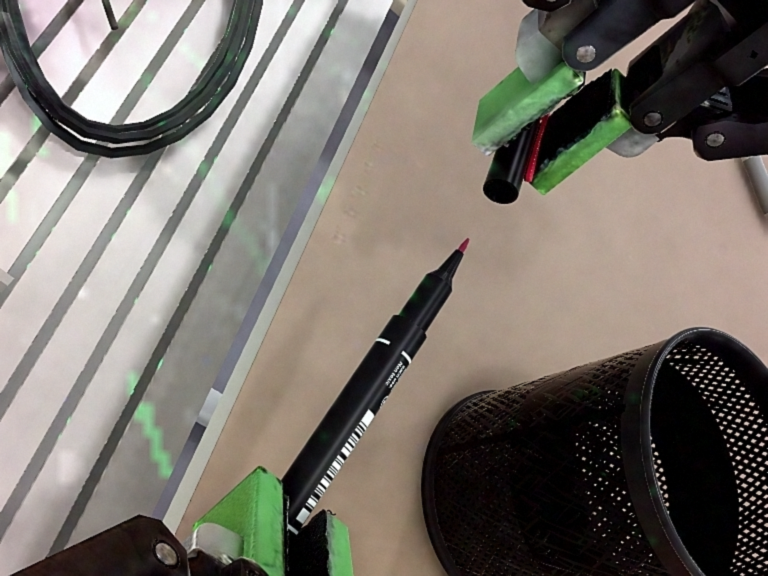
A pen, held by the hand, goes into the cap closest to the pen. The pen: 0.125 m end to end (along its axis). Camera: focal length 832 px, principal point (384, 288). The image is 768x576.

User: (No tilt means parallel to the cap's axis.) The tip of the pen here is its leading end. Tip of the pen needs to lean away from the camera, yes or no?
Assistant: Yes
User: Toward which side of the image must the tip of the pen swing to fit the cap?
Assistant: Left
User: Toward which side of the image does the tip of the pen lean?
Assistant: Right
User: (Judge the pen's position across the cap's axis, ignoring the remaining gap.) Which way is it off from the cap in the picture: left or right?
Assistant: Left
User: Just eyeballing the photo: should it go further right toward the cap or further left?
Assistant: It should go further right.
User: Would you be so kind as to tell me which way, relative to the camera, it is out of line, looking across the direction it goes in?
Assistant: Toward the camera
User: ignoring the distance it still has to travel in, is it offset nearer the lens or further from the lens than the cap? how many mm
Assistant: nearer the lens, 5.1 mm
